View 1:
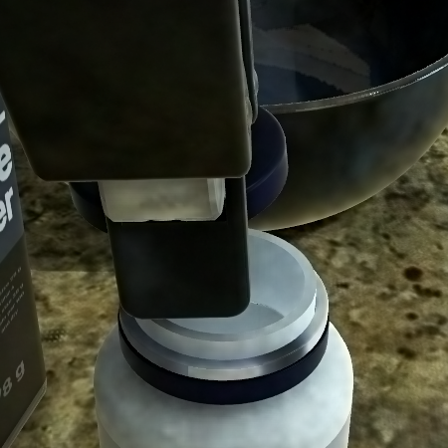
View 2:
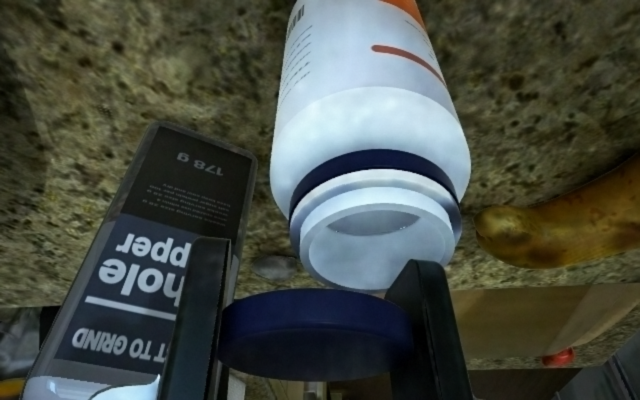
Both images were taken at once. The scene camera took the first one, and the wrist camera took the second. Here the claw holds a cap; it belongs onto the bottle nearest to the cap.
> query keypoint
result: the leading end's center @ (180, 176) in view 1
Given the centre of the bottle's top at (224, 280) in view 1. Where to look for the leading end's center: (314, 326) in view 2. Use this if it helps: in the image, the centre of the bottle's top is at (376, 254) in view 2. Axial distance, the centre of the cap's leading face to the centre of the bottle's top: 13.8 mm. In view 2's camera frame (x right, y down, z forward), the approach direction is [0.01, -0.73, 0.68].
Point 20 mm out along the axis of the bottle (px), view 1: (223, 186)
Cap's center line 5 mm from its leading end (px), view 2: (313, 351)
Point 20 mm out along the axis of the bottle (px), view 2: (385, 344)
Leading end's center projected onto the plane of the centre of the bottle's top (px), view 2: (315, 269)
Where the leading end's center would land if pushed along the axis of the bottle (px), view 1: (182, 239)

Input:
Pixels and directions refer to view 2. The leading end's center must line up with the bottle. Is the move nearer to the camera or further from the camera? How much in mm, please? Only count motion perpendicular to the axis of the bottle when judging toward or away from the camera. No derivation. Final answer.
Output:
Nearer, 4.9 mm

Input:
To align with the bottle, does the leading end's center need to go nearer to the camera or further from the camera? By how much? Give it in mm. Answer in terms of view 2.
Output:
Nearer, 4.9 mm

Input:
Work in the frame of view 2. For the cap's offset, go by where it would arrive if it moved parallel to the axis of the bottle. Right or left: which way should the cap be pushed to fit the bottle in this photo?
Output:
It should be pushed to the right.

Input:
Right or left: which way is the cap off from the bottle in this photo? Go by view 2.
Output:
It's off to the left.

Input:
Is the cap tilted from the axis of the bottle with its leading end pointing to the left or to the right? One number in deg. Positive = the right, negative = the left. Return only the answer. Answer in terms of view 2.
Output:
0.4

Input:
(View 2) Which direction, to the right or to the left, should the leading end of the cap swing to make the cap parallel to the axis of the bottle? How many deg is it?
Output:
Left, 0.4°

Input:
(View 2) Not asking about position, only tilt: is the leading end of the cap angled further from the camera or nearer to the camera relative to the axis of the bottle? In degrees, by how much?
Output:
Nearer, 6.8°
